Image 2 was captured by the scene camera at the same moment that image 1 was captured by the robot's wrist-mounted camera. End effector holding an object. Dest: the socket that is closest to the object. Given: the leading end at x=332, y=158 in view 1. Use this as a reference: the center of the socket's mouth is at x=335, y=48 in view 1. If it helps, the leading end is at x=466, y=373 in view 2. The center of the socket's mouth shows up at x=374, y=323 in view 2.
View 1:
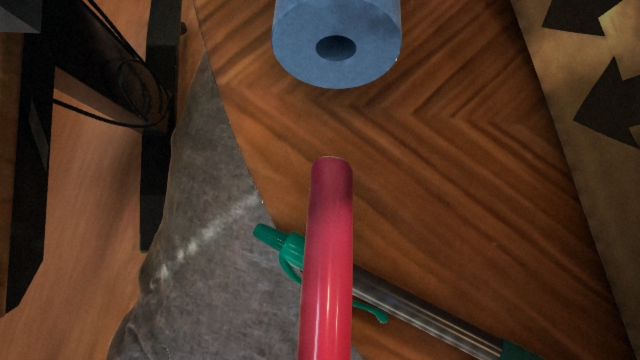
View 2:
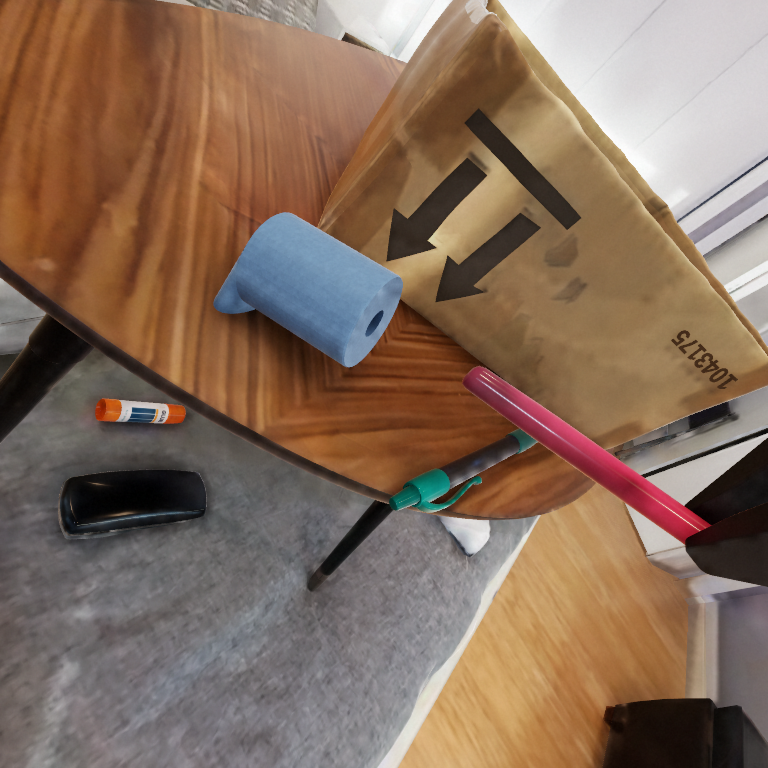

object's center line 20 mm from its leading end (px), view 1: x=327, y=244
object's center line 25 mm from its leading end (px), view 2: x=533, y=420
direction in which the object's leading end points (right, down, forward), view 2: [-0.80, -0.59, 0.12]
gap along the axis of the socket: 34.7 mm
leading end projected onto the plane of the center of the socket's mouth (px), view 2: x=376, y=318
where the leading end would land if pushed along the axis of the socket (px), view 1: x=336, y=42
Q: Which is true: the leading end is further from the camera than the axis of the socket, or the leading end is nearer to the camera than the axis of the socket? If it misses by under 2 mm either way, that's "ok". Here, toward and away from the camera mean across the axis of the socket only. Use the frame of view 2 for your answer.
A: ok
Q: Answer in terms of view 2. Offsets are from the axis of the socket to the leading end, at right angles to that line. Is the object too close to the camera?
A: Yes.
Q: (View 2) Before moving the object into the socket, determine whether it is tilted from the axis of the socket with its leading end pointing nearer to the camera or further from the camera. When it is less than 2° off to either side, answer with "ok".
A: nearer
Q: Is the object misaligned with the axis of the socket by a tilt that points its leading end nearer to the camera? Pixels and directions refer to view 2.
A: yes
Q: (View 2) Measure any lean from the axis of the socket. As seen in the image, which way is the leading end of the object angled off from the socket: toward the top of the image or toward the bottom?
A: top
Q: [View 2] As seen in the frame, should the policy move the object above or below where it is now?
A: Below
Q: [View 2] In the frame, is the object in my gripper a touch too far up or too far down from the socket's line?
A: up
